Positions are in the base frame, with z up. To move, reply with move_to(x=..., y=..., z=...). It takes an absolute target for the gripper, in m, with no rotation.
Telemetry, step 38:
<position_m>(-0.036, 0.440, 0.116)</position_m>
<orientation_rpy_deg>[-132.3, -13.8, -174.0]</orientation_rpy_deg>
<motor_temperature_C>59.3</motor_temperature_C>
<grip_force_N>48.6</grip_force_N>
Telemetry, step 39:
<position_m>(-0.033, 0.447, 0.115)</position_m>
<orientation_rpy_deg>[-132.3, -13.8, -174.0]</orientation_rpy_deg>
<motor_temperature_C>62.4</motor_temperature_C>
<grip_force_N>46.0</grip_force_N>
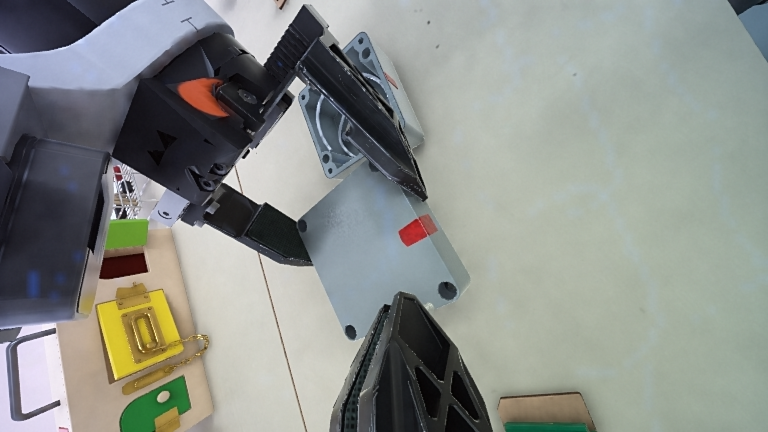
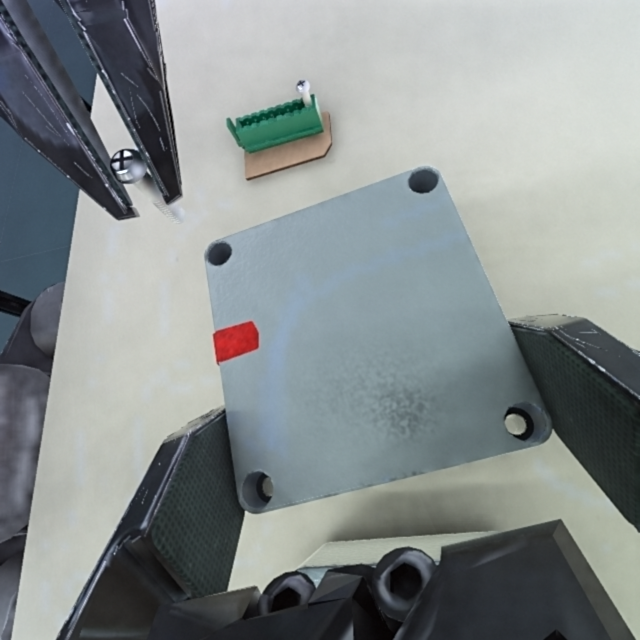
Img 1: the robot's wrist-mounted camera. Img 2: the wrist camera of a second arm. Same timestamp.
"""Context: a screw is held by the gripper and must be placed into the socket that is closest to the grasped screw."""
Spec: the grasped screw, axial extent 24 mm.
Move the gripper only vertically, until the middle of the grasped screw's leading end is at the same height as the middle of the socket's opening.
move_to(x=-0.033, y=0.447, z=0.094)
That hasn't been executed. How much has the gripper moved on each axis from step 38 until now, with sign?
(0.003, 0.007, -0.001)
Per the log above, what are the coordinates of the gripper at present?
(-0.033, 0.447, 0.115)
